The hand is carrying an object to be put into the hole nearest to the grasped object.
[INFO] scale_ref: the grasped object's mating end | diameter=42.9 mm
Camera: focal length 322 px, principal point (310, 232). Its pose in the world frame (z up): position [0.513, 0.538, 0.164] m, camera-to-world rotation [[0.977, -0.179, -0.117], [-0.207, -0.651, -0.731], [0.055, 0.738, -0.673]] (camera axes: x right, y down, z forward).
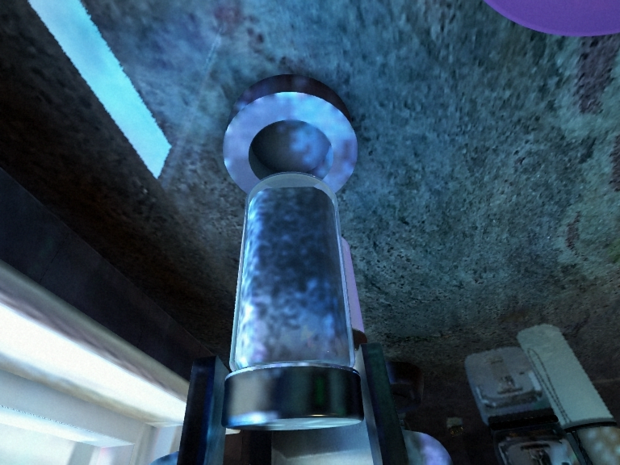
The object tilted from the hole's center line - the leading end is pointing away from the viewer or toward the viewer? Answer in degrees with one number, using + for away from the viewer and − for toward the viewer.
-7.5

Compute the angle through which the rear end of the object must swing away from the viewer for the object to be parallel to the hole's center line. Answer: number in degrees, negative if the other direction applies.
-7.5

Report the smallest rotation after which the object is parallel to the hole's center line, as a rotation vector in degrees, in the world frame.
[-7, 2, 0]

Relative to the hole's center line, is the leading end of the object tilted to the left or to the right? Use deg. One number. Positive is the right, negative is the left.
0.8

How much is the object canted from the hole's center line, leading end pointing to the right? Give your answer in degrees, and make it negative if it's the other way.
0.8

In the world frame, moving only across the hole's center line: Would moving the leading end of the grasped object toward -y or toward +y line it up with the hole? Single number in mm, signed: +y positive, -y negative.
3

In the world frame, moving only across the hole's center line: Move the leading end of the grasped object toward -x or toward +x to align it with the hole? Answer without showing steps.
+x

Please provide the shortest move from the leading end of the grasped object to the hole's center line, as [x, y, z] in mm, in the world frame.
[1.0, 3.1, 0.0]

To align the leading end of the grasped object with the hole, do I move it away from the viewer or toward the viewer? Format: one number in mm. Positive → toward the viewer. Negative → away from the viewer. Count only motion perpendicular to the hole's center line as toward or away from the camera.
3

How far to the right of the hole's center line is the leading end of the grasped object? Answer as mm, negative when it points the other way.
0

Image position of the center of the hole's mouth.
(291, 159)

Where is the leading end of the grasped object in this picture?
(291, 201)

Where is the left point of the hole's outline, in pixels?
(248, 159)

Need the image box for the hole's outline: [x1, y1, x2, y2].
[248, 119, 333, 191]

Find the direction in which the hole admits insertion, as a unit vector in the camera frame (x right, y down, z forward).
[-0.05, -0.74, 0.67]

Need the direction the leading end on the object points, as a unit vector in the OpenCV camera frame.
[-0.04, -0.82, 0.57]

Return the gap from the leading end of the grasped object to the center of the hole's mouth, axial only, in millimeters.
30

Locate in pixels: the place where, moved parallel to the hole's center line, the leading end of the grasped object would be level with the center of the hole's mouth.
(290, 164)
